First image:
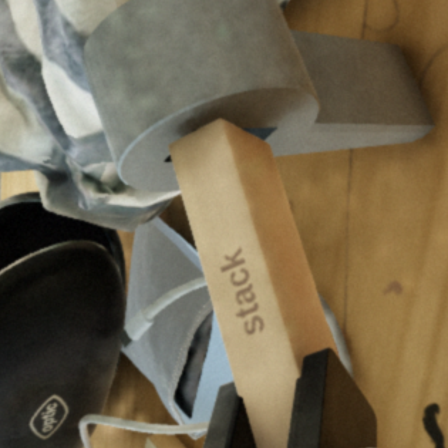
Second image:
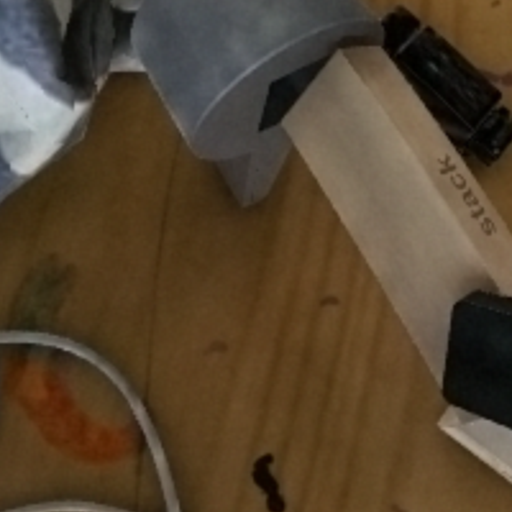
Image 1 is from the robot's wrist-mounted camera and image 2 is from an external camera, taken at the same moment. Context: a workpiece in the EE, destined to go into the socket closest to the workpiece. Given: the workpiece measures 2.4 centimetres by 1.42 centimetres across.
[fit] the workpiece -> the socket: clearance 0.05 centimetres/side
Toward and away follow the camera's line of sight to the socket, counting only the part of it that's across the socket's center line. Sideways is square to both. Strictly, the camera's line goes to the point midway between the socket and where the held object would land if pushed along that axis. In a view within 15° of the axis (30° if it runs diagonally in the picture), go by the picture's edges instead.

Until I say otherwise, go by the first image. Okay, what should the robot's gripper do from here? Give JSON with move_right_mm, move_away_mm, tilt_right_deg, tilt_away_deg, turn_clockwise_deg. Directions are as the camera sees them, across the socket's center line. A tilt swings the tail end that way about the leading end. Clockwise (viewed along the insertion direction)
{"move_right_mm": 0.1, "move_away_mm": 8.6, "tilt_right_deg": 4, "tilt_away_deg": 1, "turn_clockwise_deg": -27}
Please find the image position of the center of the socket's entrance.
(221, 144)
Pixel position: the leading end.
(220, 143)
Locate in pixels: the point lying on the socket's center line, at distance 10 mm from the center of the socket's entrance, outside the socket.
(235, 181)
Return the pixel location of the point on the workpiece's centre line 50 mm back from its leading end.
(284, 355)
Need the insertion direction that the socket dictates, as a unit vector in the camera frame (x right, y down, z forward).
[-0.35, -0.90, 0.25]
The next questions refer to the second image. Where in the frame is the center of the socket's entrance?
(292, 96)
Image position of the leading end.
(329, 83)
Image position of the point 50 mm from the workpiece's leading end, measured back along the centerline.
(459, 284)
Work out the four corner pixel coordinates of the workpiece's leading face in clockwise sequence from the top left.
(337, 47), (380, 44), (321, 113), (278, 121)
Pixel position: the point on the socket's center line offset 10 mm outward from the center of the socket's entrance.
(316, 132)
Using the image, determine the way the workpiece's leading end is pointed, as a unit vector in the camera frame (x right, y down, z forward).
[-0.45, -0.81, 0.38]
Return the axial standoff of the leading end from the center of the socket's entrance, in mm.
3 mm
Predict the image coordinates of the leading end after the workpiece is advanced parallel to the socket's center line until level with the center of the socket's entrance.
(321, 71)
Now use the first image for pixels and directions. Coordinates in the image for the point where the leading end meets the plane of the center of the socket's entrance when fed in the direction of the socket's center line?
(215, 131)
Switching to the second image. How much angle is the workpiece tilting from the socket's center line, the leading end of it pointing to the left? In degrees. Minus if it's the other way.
0
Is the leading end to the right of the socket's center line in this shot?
yes
